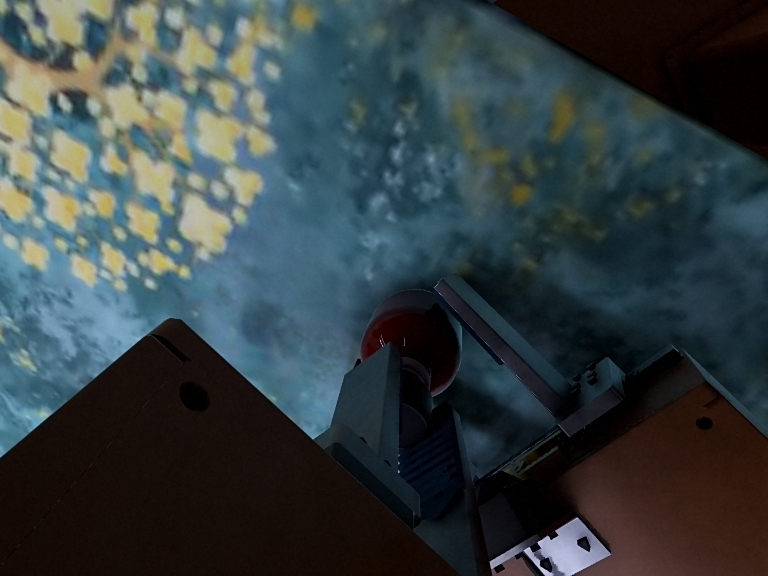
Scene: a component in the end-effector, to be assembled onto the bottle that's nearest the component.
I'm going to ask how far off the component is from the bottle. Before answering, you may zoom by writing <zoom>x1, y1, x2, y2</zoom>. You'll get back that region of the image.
<zoom>340, 320, 450, 430</zoom>
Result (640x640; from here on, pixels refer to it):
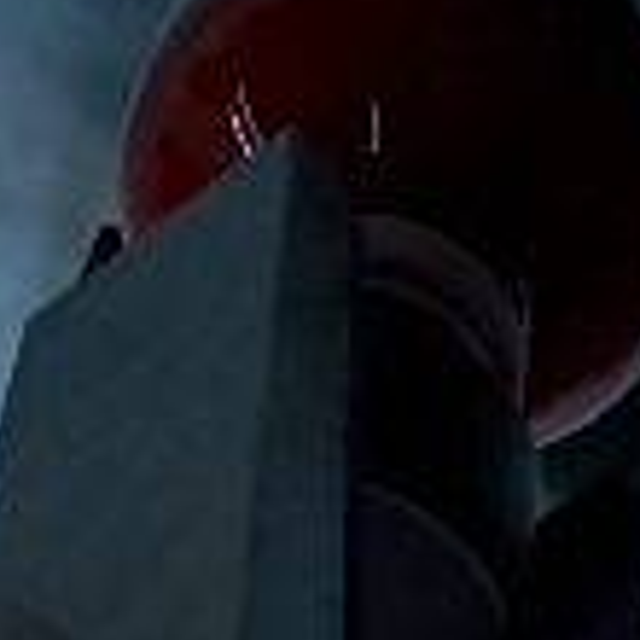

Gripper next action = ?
Swing the component's rear end 6° toward the camera, pivoting on its leading end. Shift the component 2 mm toward the camera. Then slide it straight on.
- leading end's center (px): (344, 456)
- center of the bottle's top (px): (360, 395)
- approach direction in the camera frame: [0.18, -0.37, 0.91]
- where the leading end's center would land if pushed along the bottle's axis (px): (353, 418)
